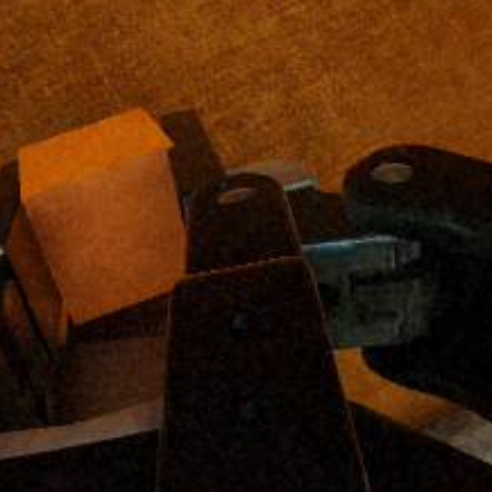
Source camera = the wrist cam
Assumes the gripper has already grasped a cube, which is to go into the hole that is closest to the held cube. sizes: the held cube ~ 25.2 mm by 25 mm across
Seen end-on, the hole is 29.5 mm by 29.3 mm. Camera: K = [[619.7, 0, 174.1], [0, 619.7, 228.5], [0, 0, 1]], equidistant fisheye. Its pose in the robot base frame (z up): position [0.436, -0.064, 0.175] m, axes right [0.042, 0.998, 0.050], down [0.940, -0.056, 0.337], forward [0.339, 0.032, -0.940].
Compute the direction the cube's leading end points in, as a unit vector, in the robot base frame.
[0.97, 0.22, -0.14]
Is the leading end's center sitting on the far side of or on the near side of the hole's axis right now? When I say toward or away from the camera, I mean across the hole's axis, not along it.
near side
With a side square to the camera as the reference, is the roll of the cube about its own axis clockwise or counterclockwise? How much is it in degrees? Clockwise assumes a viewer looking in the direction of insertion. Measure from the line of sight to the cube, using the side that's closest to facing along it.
counterclockwise, 1°
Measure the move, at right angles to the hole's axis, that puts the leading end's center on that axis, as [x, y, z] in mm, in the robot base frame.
[-0.6, -0.4, -1.8]
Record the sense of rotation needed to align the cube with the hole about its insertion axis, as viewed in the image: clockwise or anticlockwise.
clockwise
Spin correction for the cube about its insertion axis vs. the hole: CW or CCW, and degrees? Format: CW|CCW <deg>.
CW 10
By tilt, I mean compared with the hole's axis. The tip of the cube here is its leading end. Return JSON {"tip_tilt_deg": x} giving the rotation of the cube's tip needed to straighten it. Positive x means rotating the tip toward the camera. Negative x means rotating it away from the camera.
{"tip_tilt_deg": -10}
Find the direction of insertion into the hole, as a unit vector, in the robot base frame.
[0.95, 0.00, -0.30]
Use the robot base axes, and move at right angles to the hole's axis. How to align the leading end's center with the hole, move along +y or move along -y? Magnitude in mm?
-y, 0.4 mm
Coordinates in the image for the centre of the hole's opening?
(129, 283)
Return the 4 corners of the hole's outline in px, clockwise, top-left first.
(58, 243), (193, 232), (214, 331), (52, 344)
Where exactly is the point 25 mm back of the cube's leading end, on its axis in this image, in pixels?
(87, 147)
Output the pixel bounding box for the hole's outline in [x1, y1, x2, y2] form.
[52, 232, 214, 344]
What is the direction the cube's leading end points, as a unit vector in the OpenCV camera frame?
[0.25, 0.85, 0.47]
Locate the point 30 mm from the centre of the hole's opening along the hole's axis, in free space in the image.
(117, 151)
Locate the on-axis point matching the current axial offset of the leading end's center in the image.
(127, 261)
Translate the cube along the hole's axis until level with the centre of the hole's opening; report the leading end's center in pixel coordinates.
(131, 290)
